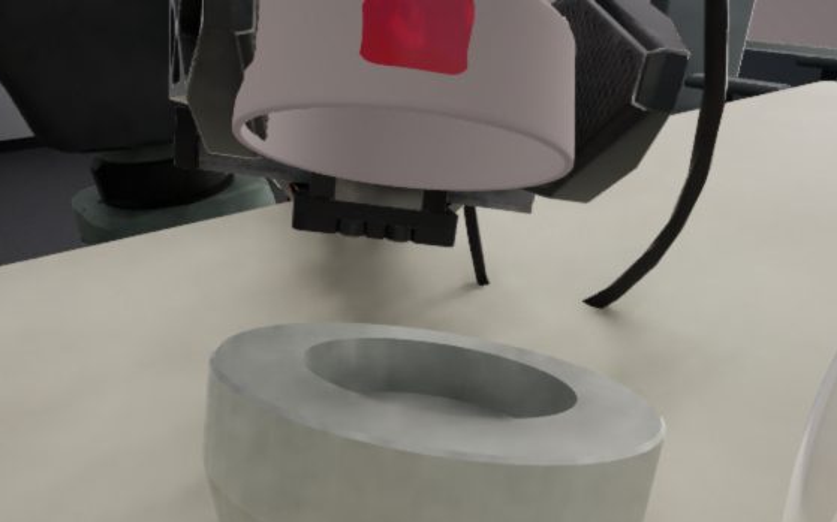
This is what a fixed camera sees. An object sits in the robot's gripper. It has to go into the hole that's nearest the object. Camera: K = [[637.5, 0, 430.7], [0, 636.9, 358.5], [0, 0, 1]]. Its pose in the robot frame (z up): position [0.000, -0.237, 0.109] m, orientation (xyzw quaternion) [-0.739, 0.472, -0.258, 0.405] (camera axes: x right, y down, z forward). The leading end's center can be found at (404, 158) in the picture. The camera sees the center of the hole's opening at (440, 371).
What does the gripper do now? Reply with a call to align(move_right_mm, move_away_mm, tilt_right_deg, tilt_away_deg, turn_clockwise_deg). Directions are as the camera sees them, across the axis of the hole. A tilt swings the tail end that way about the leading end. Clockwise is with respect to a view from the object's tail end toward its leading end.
align(9.0, 12.4, 4, -8, 0)
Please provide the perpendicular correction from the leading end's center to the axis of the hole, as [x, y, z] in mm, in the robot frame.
[13.9, -3.4, -5.4]
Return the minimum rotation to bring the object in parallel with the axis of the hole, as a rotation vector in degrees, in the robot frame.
[6, -6, -2]
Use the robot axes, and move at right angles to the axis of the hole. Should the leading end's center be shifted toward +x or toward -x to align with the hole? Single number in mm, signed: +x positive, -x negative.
13.9
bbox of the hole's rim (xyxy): [302, 337, 576, 418]
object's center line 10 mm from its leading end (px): (411, 74)
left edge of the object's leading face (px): (238, 142)
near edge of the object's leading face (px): (397, 108)
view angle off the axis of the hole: 76 deg
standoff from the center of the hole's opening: 28.8 mm
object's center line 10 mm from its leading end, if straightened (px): (416, 71)
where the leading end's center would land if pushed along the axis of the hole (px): (373, 384)
